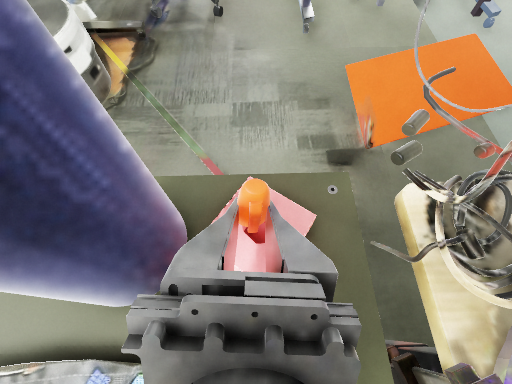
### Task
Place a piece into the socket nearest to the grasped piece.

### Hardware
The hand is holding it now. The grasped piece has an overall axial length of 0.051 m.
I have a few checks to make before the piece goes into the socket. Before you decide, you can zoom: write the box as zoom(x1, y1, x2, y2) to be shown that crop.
zoom(190, 170, 290, 270)
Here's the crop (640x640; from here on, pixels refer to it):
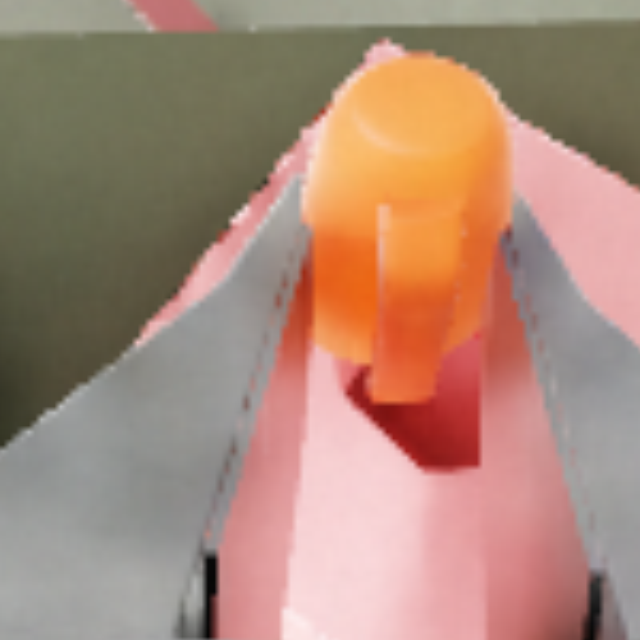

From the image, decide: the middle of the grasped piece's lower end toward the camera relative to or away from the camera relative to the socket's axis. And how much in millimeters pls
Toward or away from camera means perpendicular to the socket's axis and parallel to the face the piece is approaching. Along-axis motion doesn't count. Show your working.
Lower end at (394, 307), socket at (442, 366)
Gap along the axis ≈ 6.8 mm
Pushed straight in, it lands at (395, 328)
Its miss has a component of 40.4 px away from the camera
Scale that way ≈ 7.98 px/mm
Offset = 40.4 / 7.98 = 5.1 mm
Final answer: 5.1 mm away

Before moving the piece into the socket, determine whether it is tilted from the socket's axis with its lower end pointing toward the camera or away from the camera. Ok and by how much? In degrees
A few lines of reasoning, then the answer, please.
If it were straight, the piece would be seen about 22° from end-on
It's seen about 20° from end-on
Its top leans 22 - 20 = 2° toward the camera, so its lower end points away from the camera
Final answer: 2° away

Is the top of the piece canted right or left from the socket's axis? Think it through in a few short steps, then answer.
Lower end at (394, 307)
50 mm back along its center line: (422, 113)
If it were straight, that would be at (375, 95)
The difference has a component of 46.1 px right
At about 11.34 px/mm, that's 46.1 / 11.34 = 4.1 mm
Its top leans asin(4.1 / 50) = 5° that way, so its lower end points left
Final answer: Right

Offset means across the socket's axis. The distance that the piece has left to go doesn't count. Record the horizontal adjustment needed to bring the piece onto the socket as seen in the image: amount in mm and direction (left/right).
5.3 mm right

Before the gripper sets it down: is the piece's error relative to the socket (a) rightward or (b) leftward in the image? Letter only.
b
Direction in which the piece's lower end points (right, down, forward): [-0.07, 0.43, 0.90]
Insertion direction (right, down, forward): [0.02, 0.46, 0.89]
